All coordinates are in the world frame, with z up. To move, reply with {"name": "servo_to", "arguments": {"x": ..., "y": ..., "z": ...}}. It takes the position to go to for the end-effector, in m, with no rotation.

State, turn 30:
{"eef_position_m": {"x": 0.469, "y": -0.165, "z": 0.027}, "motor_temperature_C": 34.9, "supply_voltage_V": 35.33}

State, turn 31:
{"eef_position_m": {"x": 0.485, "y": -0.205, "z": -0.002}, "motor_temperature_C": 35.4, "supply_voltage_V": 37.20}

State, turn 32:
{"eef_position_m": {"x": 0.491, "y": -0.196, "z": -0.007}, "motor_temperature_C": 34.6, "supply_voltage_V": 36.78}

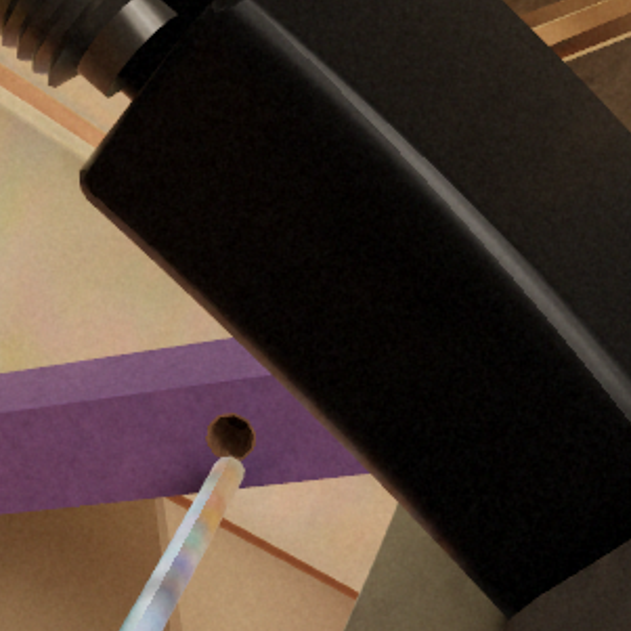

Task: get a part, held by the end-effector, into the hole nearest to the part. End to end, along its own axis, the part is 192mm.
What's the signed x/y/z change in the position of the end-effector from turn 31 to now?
{"x": 0.006, "y": 0.009, "z": -0.005}

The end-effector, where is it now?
{"x": 0.491, "y": -0.196, "z": -0.007}
